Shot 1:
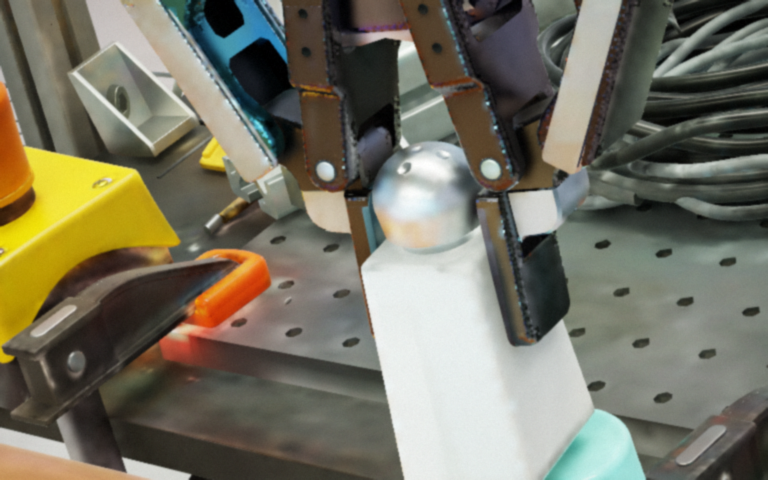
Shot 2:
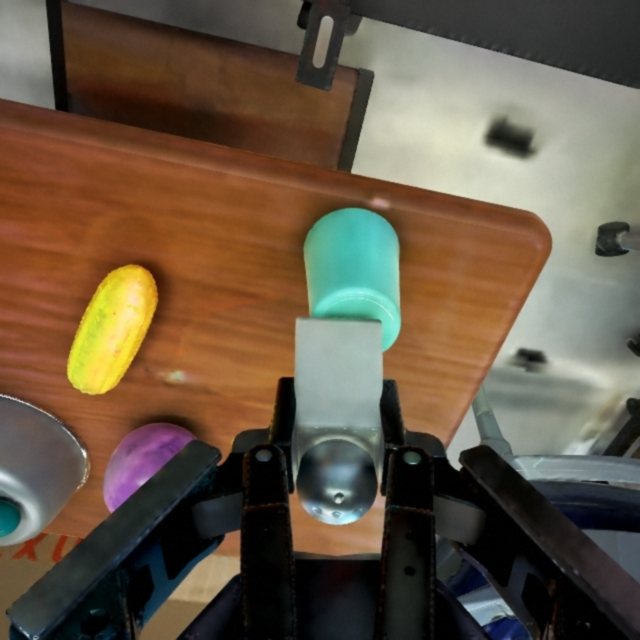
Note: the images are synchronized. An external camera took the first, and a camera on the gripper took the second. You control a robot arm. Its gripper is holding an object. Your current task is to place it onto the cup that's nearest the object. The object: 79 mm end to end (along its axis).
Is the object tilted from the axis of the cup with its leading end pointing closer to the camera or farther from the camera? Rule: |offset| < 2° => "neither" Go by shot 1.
neither
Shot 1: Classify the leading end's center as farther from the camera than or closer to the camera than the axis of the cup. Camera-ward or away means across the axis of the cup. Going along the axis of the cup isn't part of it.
Closer
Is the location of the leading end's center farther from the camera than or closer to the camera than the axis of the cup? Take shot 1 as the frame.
Closer
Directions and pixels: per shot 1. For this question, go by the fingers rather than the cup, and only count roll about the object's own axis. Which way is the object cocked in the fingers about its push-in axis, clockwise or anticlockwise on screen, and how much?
clockwise, 2°
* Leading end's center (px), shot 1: (501, 448)
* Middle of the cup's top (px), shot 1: (549, 448)
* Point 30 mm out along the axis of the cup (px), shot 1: (519, 340)
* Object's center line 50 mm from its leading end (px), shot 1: (449, 263)
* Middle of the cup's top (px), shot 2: (355, 328)
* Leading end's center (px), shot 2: (337, 350)
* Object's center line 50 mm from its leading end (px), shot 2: (337, 440)
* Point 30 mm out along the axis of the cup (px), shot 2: (358, 375)
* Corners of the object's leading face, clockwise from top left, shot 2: (295, 315), (382, 317), (375, 382), (296, 380)
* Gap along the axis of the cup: 0.51 cm
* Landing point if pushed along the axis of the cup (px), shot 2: (337, 343)
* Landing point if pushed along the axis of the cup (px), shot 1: (506, 466)
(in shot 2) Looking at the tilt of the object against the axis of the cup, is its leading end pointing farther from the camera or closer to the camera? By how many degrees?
Farther, 1°
